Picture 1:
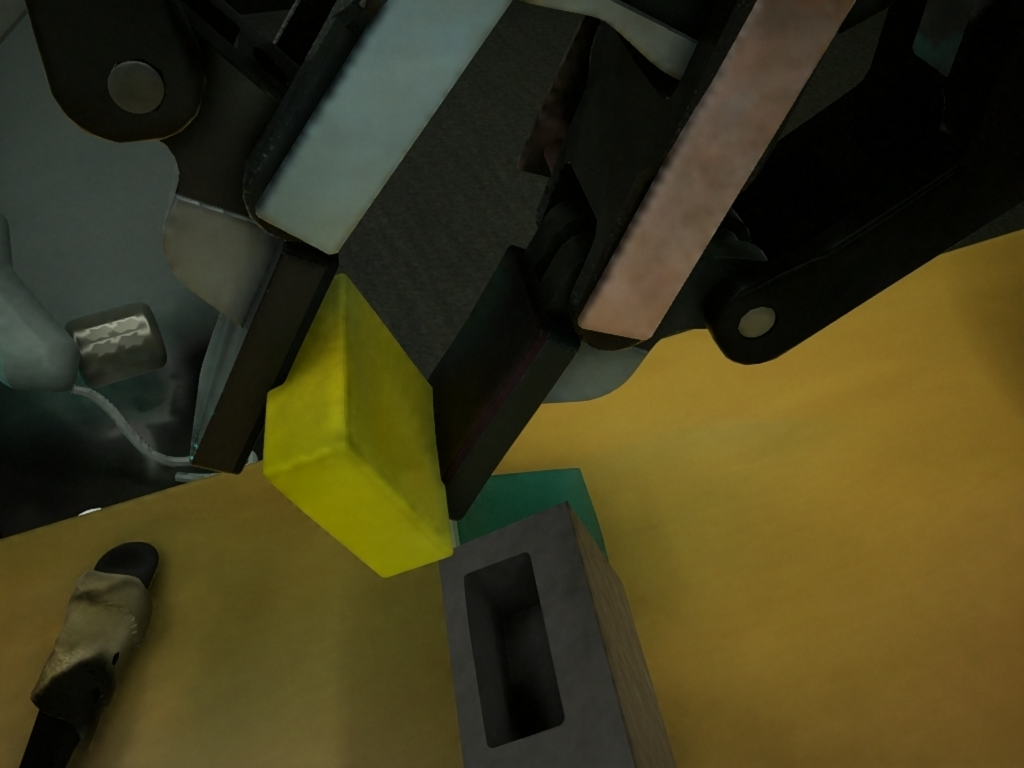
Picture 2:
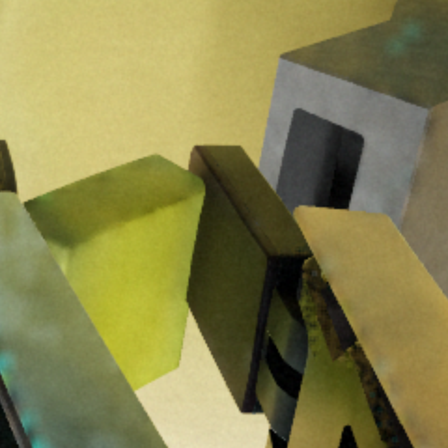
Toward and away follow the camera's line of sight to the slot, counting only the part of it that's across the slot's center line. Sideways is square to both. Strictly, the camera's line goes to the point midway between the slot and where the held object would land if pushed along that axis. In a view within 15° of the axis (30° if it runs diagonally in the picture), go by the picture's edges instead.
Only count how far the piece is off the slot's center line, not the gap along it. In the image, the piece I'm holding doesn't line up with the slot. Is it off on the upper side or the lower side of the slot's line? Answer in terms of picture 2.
upper
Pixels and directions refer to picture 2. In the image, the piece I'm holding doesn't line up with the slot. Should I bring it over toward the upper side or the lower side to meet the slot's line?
lower
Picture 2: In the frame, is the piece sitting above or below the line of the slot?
Above
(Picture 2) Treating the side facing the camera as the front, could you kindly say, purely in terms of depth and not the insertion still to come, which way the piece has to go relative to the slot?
Toward the back
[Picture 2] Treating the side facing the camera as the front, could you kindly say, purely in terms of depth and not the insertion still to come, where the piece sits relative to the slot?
In front of it
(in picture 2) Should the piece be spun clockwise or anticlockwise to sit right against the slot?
anticlockwise
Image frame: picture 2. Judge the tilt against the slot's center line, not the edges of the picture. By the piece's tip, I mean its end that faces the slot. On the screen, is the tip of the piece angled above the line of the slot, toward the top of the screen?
Yes
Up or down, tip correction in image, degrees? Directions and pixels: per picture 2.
Down 2°
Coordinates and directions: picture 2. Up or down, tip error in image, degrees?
Up 2°
